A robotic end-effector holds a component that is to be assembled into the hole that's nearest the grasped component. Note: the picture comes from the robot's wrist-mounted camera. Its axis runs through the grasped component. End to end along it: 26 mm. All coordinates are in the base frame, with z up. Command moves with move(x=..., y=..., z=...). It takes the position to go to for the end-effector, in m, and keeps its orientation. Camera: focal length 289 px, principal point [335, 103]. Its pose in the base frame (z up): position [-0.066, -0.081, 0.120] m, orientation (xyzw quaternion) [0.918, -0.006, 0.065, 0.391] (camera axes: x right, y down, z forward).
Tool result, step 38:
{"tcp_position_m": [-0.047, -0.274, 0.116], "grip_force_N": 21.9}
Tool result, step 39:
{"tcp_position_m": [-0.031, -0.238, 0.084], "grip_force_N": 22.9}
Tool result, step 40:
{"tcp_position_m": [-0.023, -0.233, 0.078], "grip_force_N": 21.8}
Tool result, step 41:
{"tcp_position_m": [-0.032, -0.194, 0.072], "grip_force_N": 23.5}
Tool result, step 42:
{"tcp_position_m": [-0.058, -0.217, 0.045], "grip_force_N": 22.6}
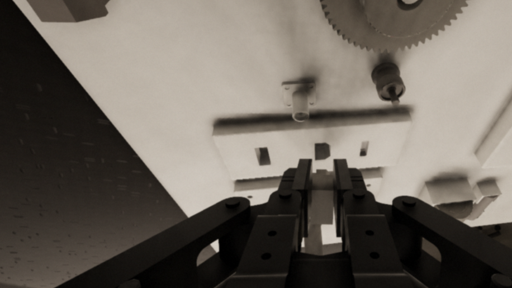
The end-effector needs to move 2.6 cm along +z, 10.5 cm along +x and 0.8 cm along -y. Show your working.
Now at [-0.058, -0.217, 0.045]
Move by [0.105, -0.008, 0.026]
x: -0.058 + 0.105 = 0.047
y: -0.217 - 0.008 = -0.225
z: 0.045 + 0.026 = 0.071
Answer: move(x=0.047, y=-0.225, z=0.071)

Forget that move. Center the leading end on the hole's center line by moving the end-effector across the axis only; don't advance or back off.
move(x=-0.056, y=-0.210, z=0.045)
